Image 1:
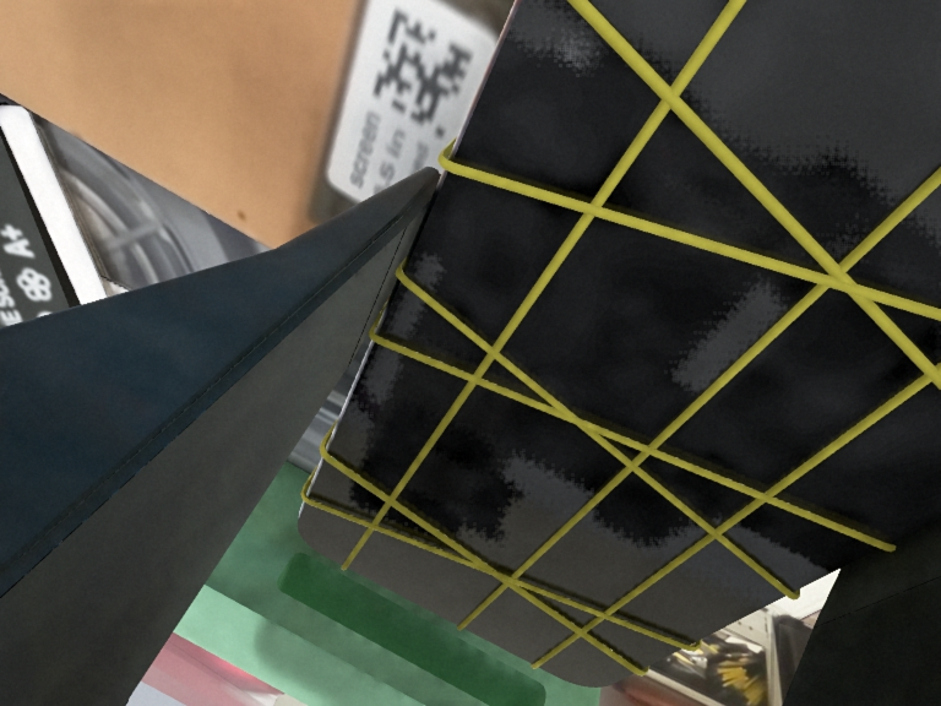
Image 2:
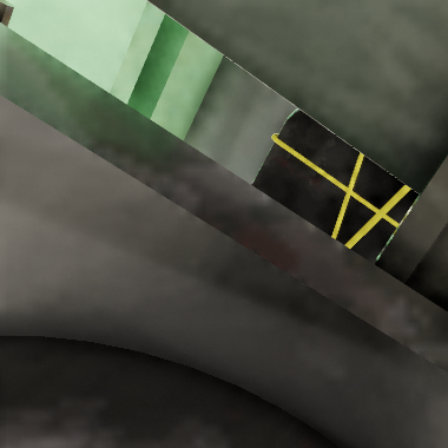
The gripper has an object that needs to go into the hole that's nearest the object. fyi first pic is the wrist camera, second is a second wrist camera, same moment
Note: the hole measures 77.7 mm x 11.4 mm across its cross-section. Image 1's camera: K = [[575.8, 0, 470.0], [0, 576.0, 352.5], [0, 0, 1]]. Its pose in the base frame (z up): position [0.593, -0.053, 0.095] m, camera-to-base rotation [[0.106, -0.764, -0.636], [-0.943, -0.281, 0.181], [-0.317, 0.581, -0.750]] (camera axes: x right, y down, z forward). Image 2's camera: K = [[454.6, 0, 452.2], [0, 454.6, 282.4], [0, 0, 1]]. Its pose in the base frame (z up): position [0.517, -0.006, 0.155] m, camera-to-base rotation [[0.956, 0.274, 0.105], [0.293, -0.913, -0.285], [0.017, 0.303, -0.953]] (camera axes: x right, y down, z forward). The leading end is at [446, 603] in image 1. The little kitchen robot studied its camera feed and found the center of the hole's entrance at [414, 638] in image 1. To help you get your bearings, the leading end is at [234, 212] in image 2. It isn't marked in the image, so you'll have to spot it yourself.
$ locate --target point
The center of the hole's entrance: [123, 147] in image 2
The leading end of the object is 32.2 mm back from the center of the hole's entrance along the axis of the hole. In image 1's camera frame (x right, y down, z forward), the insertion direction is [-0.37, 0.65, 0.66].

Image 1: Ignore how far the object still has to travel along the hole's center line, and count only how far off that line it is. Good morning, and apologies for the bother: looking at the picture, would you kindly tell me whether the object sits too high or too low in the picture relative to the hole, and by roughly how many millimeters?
Too low, by 2.8 mm
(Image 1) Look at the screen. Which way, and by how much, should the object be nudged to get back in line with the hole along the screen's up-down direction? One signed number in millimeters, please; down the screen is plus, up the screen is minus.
-2.8 mm
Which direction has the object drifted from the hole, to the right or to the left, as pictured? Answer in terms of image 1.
It has drifted to the left.
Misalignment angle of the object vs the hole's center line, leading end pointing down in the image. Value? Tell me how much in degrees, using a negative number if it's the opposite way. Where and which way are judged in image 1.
1
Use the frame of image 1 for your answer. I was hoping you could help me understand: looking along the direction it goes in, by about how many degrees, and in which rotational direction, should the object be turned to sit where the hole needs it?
2° clockwise
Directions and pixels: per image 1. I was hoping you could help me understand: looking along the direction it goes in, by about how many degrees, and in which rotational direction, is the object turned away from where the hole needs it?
2° counterclockwise
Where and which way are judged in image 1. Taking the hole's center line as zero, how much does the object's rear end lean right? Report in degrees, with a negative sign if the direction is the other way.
1
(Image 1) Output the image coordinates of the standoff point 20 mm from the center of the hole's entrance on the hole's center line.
[440, 611]
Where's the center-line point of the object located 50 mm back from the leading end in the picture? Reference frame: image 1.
[557, 490]
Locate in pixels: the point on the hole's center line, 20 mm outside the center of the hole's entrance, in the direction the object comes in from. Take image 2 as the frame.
[195, 190]
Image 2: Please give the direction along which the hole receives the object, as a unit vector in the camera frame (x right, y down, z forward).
[-0.83, -0.52, -0.18]
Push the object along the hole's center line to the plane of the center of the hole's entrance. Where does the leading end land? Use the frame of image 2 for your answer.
[116, 141]
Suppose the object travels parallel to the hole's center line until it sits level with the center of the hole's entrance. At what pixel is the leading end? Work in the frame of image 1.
[403, 648]
